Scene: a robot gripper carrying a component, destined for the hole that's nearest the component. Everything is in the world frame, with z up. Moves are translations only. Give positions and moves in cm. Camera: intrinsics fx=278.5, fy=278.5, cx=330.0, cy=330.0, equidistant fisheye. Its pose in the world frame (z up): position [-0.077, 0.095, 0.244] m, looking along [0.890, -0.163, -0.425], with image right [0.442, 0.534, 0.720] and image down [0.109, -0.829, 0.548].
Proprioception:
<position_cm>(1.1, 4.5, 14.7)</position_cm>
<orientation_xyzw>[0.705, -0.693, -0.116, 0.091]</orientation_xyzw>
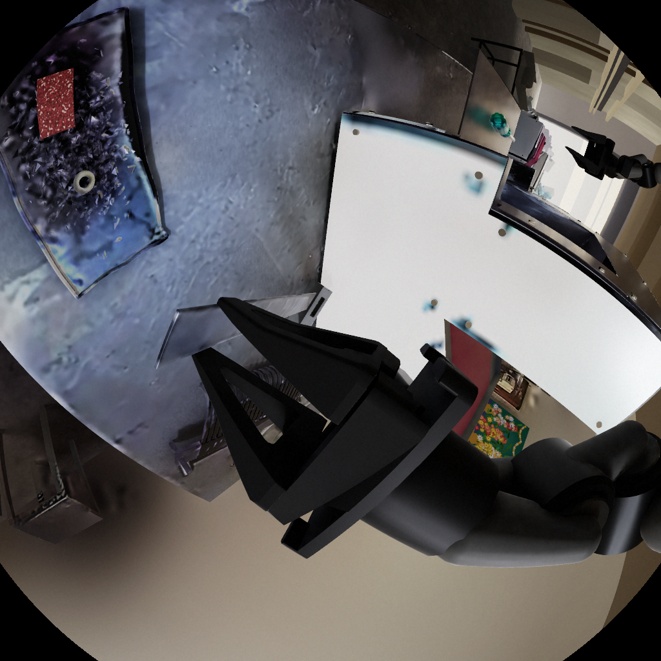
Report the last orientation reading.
[0.705, -0.693, -0.116, 0.091]
